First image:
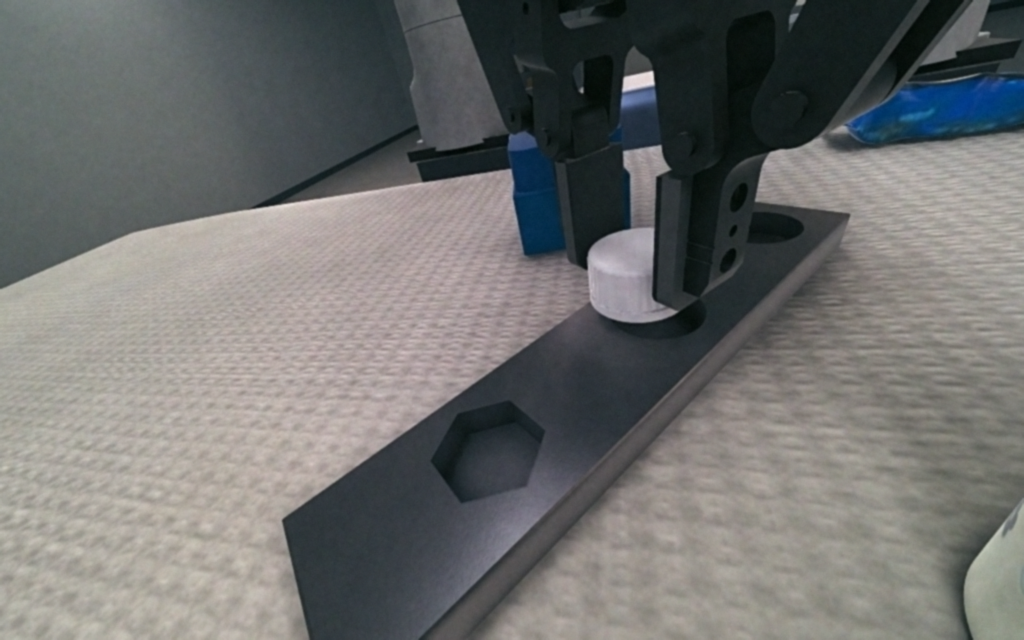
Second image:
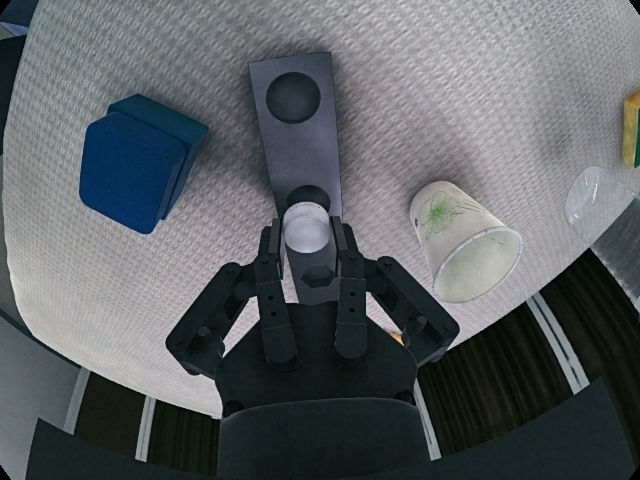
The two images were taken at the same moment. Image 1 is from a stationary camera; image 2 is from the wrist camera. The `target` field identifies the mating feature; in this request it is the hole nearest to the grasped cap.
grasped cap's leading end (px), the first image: (637, 294)
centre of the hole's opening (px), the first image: (655, 309)
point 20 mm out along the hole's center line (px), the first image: (657, 261)
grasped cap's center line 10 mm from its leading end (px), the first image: (637, 269)
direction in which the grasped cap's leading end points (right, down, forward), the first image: [0.21, 0.79, 0.57]
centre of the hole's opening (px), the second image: (308, 205)
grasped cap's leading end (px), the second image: (306, 220)
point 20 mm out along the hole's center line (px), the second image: (309, 220)
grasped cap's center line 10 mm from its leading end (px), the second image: (306, 229)
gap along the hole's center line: 0.010 m
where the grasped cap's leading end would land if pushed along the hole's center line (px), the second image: (305, 213)
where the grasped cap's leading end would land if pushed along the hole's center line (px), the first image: (637, 316)
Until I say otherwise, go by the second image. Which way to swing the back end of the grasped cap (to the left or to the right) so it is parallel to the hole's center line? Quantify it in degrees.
1 degree right
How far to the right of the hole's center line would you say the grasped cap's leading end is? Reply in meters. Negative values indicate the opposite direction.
-0.002
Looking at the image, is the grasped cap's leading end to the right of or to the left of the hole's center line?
left
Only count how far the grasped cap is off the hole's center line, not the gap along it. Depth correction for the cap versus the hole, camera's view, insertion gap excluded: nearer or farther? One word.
nearer
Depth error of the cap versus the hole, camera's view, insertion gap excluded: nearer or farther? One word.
farther
